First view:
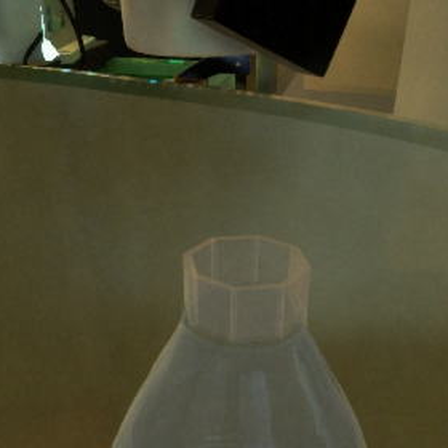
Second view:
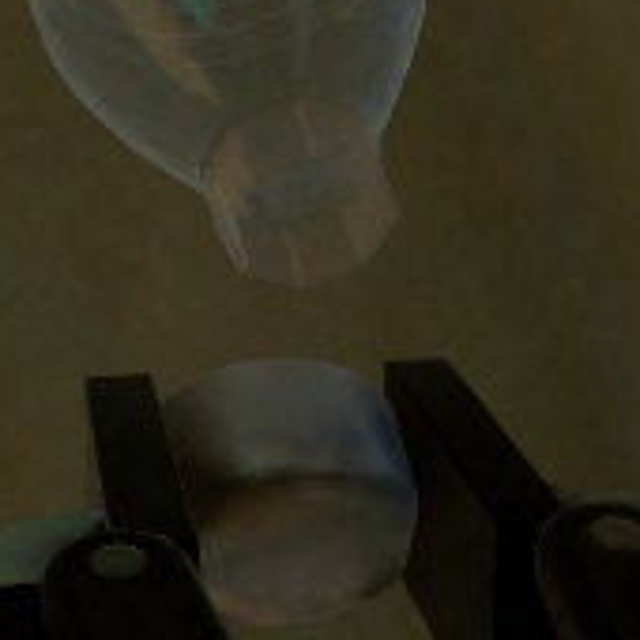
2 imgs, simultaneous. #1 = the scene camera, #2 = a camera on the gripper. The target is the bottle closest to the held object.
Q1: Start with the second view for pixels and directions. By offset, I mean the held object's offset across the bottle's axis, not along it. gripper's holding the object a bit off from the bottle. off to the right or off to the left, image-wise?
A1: to the left
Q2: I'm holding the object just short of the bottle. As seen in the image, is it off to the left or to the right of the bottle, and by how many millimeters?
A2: To the left, 11.5 mm
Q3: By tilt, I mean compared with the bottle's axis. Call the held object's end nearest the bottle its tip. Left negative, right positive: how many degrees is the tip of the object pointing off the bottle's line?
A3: 2°
